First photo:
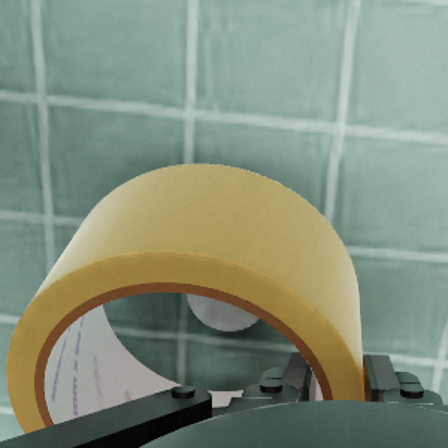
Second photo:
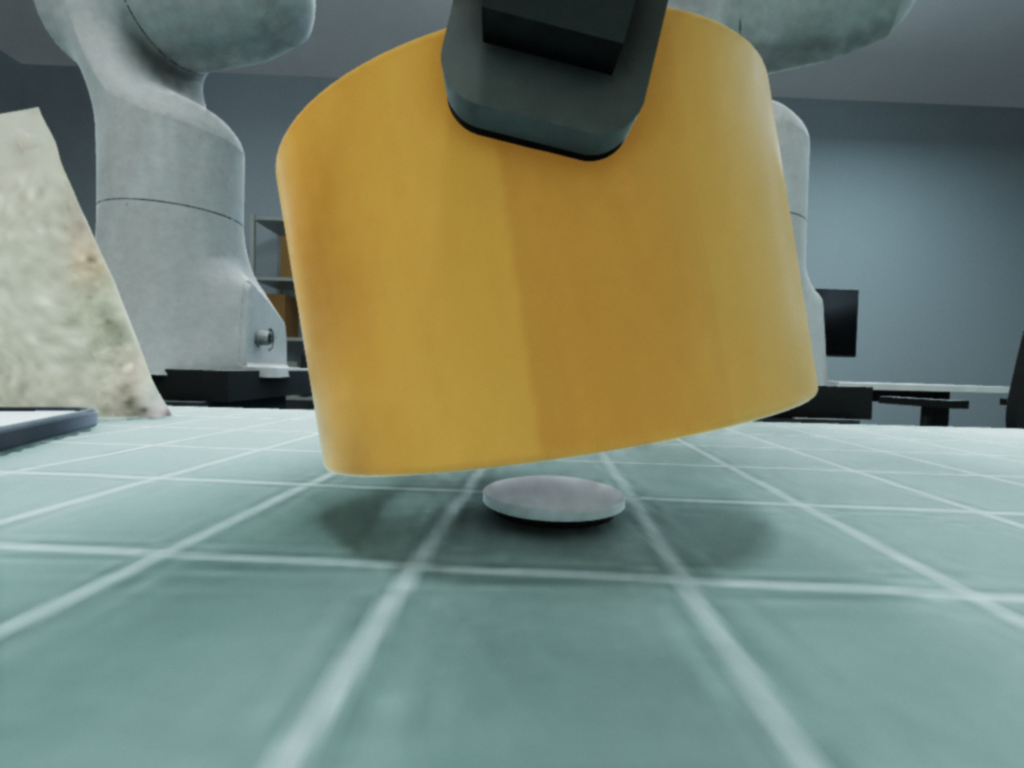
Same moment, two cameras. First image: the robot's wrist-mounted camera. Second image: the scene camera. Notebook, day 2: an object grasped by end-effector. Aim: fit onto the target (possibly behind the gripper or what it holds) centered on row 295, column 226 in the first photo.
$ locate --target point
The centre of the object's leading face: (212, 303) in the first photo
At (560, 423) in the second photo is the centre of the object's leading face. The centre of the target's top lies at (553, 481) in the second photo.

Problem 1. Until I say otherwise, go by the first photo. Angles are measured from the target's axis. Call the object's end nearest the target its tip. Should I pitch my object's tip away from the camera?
Yes.
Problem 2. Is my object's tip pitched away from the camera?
No.
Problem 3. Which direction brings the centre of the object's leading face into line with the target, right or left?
Right
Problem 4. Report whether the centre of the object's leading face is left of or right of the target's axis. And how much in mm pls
3.8 mm left
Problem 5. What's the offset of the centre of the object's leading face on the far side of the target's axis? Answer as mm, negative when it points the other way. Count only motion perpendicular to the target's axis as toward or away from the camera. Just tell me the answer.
-0.4
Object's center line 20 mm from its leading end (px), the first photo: (203, 338)
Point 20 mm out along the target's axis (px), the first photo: (220, 318)
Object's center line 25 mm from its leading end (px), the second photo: (541, 306)
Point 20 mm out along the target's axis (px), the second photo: (555, 383)
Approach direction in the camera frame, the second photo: [-0.03, 1.00, 0.03]
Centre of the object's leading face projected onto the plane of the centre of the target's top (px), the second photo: (559, 478)
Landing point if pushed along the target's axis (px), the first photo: (216, 291)
